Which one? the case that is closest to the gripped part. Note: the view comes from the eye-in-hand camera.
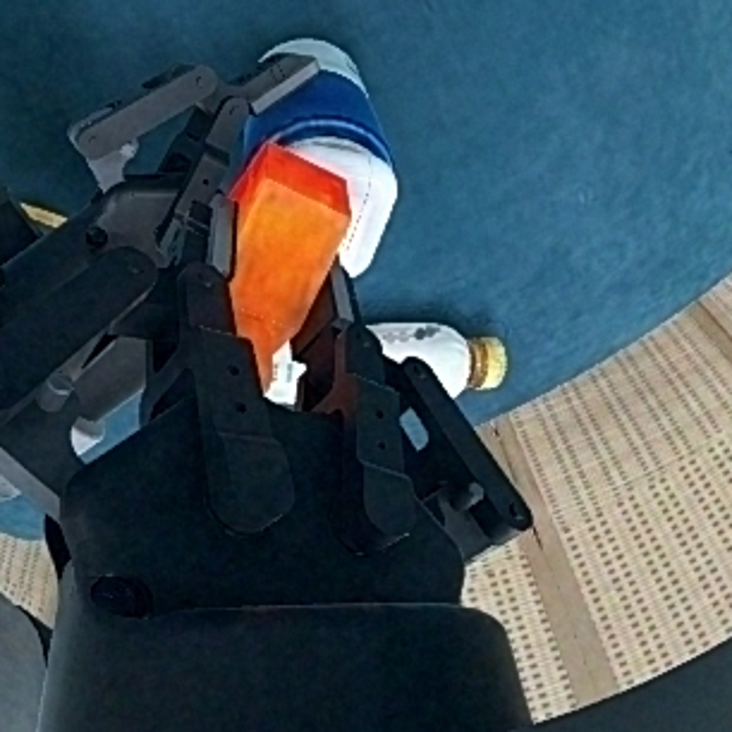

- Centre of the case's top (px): x=329, y=232
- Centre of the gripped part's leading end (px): x=259, y=223
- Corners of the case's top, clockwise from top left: x=297, y=175, x=392, y=191, x=356, y=280, x=269, y=268
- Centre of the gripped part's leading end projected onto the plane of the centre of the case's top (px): x=259, y=216
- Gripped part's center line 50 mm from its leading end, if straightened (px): x=264, y=328
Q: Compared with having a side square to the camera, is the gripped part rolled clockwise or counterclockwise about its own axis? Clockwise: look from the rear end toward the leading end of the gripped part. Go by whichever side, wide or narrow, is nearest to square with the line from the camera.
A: Clockwise
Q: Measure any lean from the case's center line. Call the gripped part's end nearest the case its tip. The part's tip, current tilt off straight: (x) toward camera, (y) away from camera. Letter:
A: x
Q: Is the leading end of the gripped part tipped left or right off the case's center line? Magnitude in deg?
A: Right, 4°
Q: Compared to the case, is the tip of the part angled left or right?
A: Right.
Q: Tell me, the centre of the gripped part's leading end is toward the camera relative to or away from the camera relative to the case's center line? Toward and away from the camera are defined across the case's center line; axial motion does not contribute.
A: Toward
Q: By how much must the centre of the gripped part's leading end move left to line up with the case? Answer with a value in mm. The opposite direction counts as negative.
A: -23.3
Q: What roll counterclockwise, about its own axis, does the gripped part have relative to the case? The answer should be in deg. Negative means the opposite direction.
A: -17
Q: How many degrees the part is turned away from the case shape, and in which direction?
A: 17° clockwise
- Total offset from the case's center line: 25.6 mm
